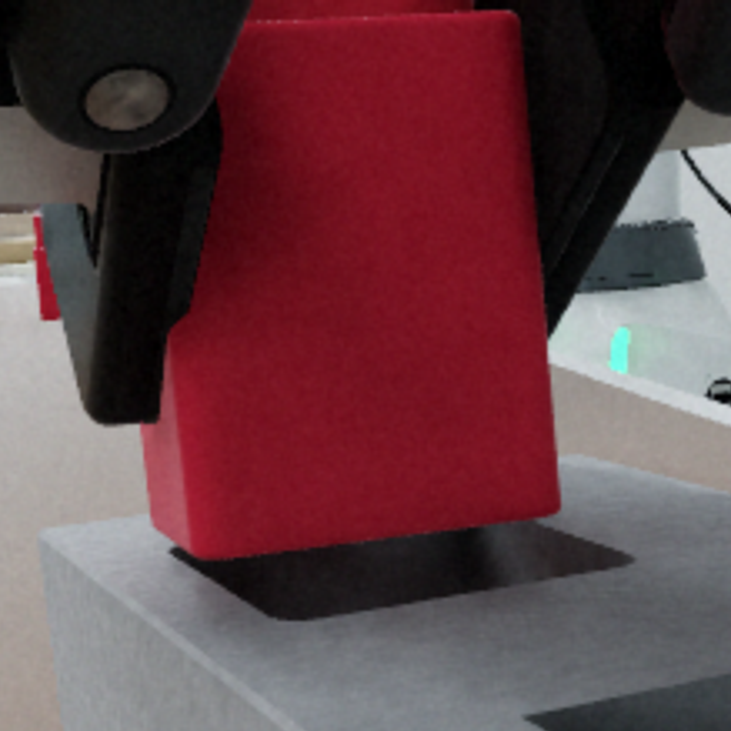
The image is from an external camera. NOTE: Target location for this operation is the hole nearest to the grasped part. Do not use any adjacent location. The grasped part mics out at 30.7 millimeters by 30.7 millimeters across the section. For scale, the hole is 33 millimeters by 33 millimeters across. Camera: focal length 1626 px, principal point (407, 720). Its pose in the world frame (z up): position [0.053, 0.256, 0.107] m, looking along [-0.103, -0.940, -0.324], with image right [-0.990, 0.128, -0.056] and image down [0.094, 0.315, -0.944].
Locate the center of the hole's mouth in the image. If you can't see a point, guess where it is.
(391, 554)
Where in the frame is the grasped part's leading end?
(344, 522)
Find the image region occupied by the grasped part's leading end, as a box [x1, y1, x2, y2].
[148, 489, 573, 563]
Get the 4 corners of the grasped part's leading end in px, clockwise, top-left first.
(148, 527), (458, 489), (573, 515), (197, 563)
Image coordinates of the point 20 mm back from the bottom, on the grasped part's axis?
(320, 286)
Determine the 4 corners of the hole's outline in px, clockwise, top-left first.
(159, 547), (473, 500), (651, 561), (282, 625)
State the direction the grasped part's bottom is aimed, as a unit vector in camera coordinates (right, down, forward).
[0.09, 0.97, 0.23]
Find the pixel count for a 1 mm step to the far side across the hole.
2.6
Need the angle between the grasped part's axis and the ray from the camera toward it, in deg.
84
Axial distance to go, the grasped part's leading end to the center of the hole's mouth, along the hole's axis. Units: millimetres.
3 mm
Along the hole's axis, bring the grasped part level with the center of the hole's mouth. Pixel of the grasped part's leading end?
(347, 559)
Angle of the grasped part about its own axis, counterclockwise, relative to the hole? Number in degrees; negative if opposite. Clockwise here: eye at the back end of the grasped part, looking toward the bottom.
-8
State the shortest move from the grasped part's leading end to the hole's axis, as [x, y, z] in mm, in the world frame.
[-4.0, -0.7, 0.0]
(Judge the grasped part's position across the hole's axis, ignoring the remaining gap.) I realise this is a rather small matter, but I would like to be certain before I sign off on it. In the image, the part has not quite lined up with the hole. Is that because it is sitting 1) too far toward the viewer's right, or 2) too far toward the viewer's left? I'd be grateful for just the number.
2
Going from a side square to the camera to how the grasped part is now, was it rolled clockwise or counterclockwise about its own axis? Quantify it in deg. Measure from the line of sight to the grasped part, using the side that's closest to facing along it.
13 deg counterclockwise
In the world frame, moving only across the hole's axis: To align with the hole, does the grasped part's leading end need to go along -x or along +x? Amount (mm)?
4 mm -x
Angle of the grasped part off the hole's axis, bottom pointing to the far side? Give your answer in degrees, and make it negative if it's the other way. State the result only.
-5
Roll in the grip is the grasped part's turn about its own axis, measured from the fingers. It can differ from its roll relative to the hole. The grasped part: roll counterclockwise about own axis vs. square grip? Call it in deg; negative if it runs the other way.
-4
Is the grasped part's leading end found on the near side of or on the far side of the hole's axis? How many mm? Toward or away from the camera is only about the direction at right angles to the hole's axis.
1 mm to the near side
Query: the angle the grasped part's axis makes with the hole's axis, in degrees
6
